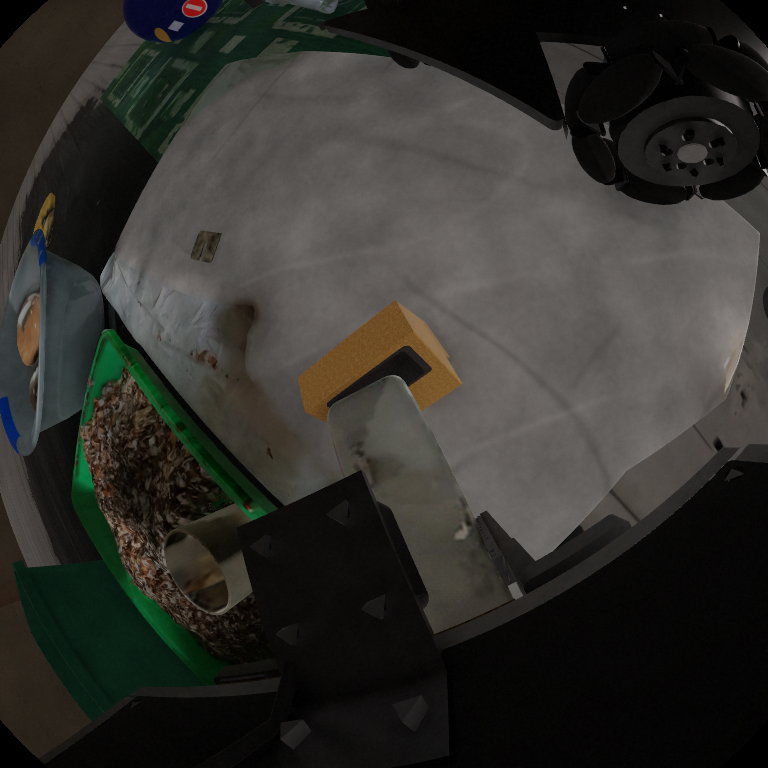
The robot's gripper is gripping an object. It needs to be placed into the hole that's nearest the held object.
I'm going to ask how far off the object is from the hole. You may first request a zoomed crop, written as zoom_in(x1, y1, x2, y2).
zoom_in(110, 270, 530, 690)
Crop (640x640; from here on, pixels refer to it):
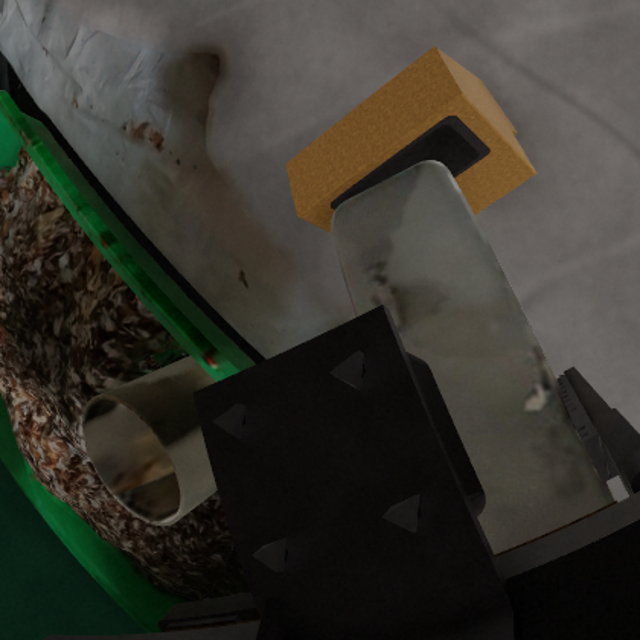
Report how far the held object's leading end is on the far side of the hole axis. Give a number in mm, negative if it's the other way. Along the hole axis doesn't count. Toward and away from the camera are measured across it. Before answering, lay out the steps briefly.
Leading end at (392, 196), hole at (410, 178)
Gap along the axis ≈ 3.8 mm
Pushed straight in, it lands at (389, 189)
Its miss has a component of 2.8 px away from the camera
Scale that way ≈ 1.54 px/mm
Offset = 2.8 / 1.54 = 1.8 mm
Answer: 1.8
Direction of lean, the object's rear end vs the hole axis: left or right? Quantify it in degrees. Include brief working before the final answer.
Leading end at (392, 196)
50 mm back along its center line: (436, 305)
If it were straight, that would be at (434, 306)
The difference has a component of 2.6 px right
At about 2.93 px/mm, that's 2.6 / 2.93 = 0.9 mm
Its rear end leans asin(0.9 / 50) = 1° that way, so its leading end points left
Answer: right, 1°
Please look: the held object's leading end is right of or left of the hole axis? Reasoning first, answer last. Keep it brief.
Leading end at (392, 196), hole at (410, 178)
Gap along the axis ≈ 3.8 mm
Pushed straight in, it lands at (389, 189)
Its miss has a component of 23.7 px left
Scale that way ≈ 2.53 px/mm
Offset = 23.7 / 2.53 = 9.4 mm
Answer: left
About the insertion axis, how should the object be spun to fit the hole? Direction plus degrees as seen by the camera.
CCW 14°
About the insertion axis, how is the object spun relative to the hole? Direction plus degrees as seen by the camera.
CW 14°
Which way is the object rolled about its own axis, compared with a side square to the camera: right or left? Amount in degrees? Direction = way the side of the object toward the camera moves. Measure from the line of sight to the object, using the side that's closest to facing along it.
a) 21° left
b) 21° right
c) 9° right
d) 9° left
d
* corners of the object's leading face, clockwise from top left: (333, 204), (427, 155), (447, 189), (360, 233)
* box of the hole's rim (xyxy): [337, 121, 481, 225]
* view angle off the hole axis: 52°
